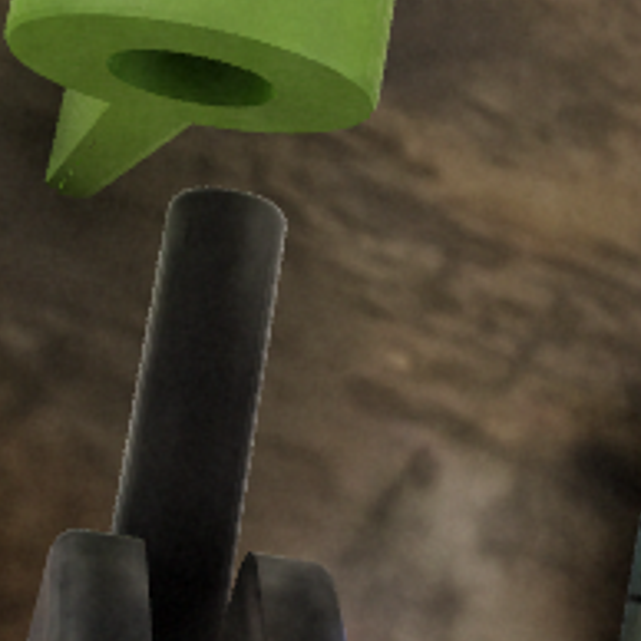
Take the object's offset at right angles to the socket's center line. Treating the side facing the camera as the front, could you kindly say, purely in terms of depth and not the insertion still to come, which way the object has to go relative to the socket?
Toward the front
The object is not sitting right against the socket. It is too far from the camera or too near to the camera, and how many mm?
Too far from the camera, by 2.4 mm.
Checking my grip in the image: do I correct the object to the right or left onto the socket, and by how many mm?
Left, 5.1 mm
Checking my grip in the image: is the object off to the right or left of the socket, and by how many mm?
Right, 5.1 mm
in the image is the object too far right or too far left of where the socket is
too far right
